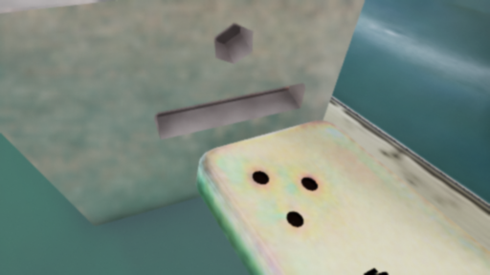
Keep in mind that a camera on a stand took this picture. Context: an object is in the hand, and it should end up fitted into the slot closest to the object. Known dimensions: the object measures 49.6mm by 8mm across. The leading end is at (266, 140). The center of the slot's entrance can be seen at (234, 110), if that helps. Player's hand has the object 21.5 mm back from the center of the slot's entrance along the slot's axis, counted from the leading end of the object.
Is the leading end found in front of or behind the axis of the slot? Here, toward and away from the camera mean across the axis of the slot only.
in front

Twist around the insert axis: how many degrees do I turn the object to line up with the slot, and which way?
15°, counterclockwise

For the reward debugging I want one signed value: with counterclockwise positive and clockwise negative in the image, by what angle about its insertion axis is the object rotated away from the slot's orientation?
-15°

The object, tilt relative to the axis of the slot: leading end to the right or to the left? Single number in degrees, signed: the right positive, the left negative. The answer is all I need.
-15

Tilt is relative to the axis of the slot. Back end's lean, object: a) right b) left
a

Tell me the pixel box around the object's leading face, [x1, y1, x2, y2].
[195, 116, 322, 171]

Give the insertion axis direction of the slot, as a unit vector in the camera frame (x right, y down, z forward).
[-0.32, -0.73, 0.61]

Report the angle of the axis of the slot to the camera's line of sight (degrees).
47

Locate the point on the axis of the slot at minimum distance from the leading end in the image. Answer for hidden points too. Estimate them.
(255, 157)

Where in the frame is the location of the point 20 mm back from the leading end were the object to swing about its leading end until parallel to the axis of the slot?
(296, 199)

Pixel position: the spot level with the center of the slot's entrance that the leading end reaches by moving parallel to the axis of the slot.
(243, 93)

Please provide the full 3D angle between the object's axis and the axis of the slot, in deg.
15
